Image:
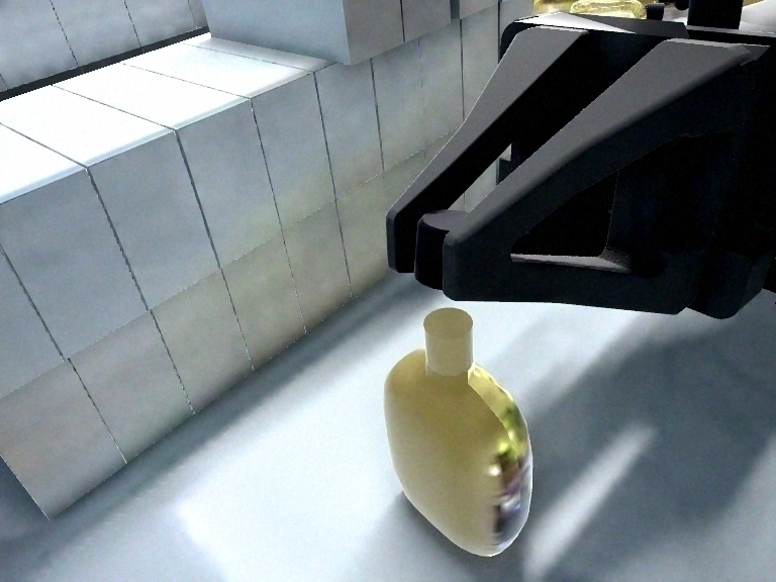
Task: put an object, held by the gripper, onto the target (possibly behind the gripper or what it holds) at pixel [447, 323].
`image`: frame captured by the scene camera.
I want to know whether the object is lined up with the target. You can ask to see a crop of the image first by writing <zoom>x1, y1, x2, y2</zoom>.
<zoom>340, 210, 550, 420</zoom>
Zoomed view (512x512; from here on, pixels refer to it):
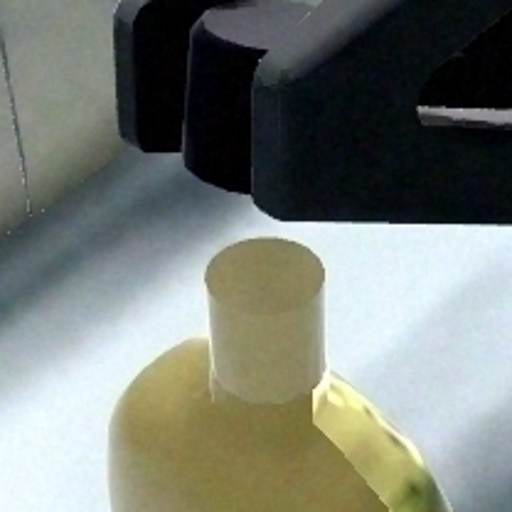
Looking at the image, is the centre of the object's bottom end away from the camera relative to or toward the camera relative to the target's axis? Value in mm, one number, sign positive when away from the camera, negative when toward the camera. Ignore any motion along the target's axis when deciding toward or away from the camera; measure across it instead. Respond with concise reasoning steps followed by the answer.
Lower end at x=262, y=165, target at x=264, y=275
Gap along the axis ≈ 10.7 mm
Pushed straight on, it lands at x=266, y=253
Its miss has a component of 21.7 px away from the camera
Scale that way ≈ 6.7 px/mm
Offset = 21.7 / 6.7 = 3.2 mm
Final answer: 3.2
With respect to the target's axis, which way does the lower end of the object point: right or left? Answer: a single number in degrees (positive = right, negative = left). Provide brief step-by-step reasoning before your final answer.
Lower end at x=262, y=165
10 mm back along its center line: x=271, y=65
If it were straight, that would be at x=257, y=75
The difference has a component of 14.8 px right
At about 11.21 px/mm, that's 14.8 / 11.21 = 1.3 mm
Its top leans asin(1.3 / 10) = 7° that way, so its lower end points left
Final answer: -7
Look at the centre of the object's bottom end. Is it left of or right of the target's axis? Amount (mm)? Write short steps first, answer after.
Lower end at x=262, y=165, target at x=264, y=275
Gap along the axis ≈ 10.7 mm
Pushed straight on, it lands at x=266, y=253
Its miss has a component of 3.4 px right
Scale that way ≈ 10.4 px/mm
Offset = 3.4 / 10.4 = 0.3 mm
Final answer: Right, 0.3 mm
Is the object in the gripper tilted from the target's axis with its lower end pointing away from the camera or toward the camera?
Toward
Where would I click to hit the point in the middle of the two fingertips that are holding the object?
x=187, y=114
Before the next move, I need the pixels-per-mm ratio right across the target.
10.5
